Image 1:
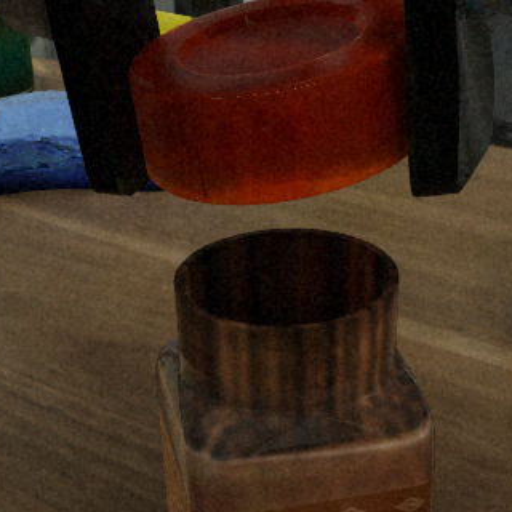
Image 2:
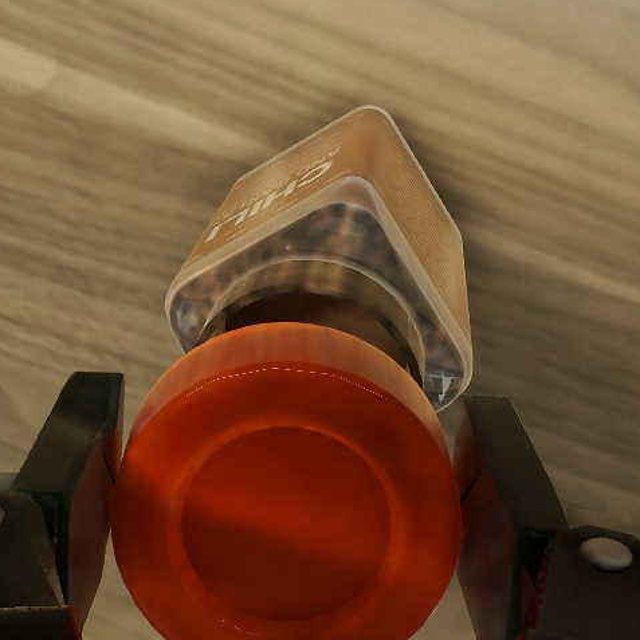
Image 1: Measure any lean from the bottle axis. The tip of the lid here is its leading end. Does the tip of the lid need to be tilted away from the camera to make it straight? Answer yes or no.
no
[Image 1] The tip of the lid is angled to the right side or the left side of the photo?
It is angled to the right side.
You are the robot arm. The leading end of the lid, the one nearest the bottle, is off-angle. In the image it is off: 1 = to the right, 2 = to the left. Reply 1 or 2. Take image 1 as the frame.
1
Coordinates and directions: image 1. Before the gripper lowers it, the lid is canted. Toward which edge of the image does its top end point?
Left
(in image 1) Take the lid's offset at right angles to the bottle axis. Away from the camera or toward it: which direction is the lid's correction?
Toward the camera.
